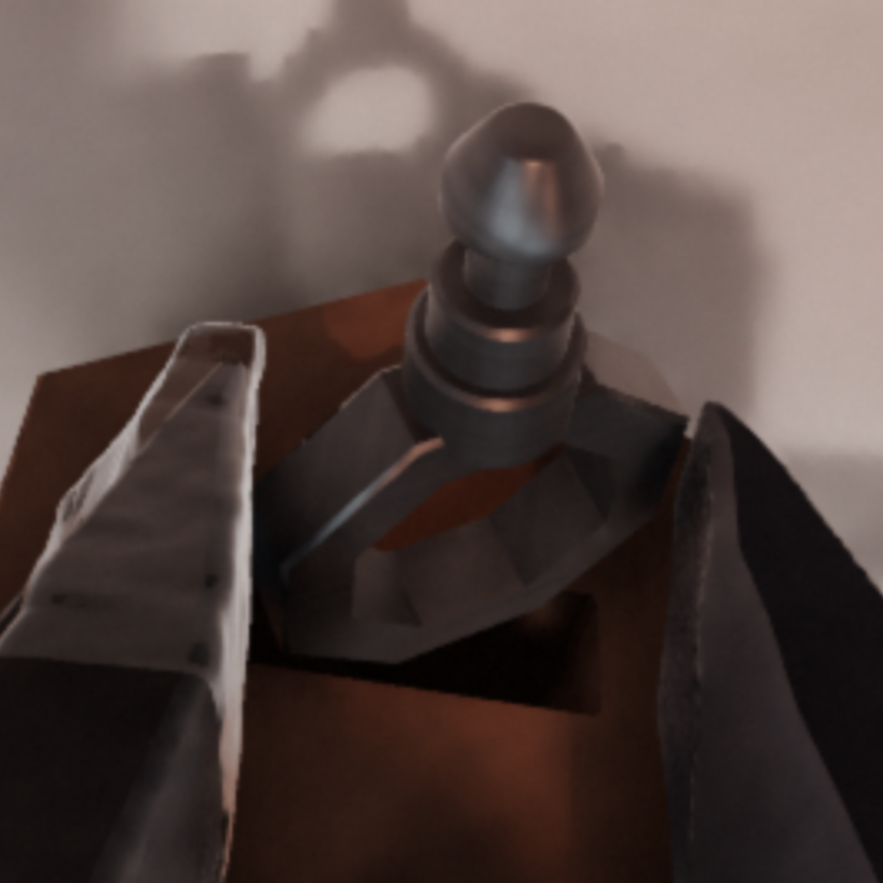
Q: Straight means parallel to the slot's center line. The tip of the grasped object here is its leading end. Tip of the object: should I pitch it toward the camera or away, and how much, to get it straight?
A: Toward, 7°
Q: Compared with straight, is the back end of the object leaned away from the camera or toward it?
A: Toward the camera
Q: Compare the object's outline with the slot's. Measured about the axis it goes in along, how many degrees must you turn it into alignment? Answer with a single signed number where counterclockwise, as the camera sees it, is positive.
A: -28 degrees
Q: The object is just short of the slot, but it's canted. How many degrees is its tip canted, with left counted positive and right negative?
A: -4°
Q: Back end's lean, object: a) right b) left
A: b
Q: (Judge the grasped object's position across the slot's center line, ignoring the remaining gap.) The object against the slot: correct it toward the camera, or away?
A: away
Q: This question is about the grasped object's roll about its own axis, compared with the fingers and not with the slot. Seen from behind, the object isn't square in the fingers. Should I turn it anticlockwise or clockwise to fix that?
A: clockwise
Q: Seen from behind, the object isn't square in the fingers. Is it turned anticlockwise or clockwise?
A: anticlockwise
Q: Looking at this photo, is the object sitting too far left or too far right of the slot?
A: It's sitting too far right.
